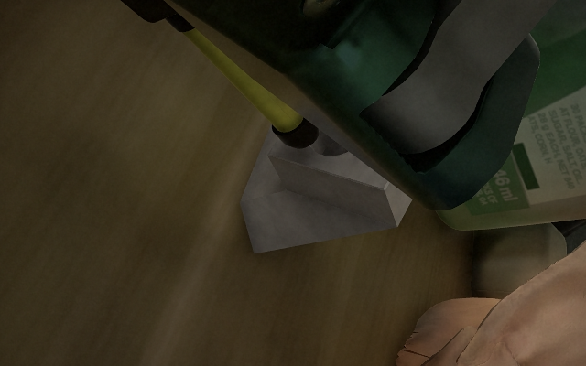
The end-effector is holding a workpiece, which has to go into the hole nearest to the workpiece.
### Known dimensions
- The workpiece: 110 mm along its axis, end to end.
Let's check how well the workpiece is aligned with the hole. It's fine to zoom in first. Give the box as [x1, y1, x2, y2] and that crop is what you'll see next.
[200, 60, 400, 260]
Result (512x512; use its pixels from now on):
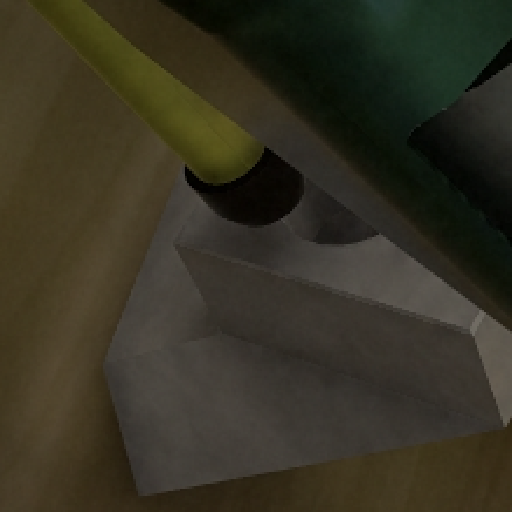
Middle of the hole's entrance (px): (349, 185)
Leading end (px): (266, 196)
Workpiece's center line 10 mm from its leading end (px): (227, 142)
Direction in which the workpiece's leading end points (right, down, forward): [0.47, 0.57, 0.68]
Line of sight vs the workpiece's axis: 50 degrees
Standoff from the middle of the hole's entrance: 6 mm
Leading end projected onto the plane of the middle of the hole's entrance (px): (280, 226)
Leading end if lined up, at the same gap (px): (337, 155)
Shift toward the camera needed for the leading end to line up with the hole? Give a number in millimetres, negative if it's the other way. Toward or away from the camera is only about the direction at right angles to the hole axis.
-2
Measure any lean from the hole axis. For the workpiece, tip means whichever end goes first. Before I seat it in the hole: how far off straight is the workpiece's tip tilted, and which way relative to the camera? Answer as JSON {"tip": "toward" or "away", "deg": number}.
{"tip": "toward", "deg": 6}
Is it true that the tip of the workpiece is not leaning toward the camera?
No
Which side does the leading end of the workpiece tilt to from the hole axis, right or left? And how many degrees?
Right, 9 degrees
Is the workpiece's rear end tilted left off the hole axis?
Yes
